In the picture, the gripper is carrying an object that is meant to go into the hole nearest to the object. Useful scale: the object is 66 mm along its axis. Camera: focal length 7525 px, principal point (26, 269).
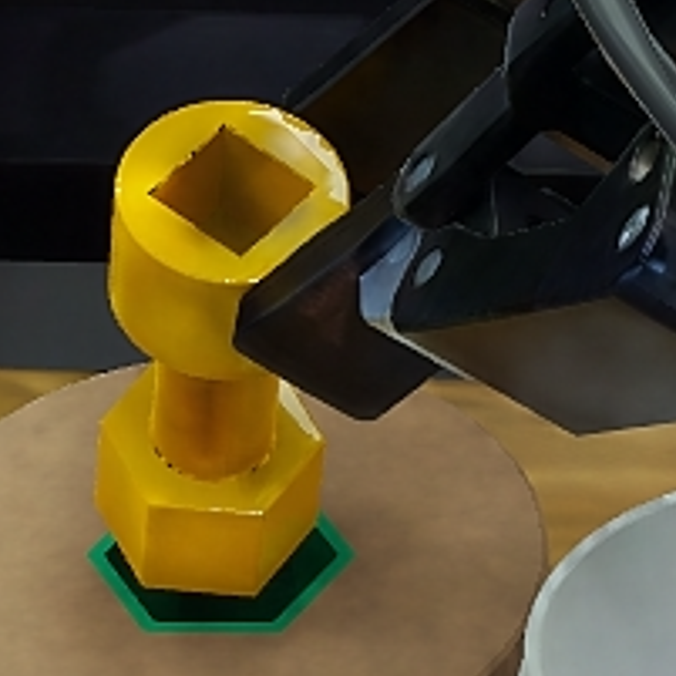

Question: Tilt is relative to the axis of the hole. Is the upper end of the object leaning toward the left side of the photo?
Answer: No

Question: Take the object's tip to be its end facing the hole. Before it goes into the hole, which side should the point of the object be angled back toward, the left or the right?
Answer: It should be angled back toward the right.

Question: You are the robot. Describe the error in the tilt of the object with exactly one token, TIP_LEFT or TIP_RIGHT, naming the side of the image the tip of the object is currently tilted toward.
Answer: TIP_LEFT

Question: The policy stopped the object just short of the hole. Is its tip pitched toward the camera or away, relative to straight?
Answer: Its tip is pitched away from the camera.

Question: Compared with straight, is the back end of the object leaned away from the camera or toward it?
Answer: Toward the camera

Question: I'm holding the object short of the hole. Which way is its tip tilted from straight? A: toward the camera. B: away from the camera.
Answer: B

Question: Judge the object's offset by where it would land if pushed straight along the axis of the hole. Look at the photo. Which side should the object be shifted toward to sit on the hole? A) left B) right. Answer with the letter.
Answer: B
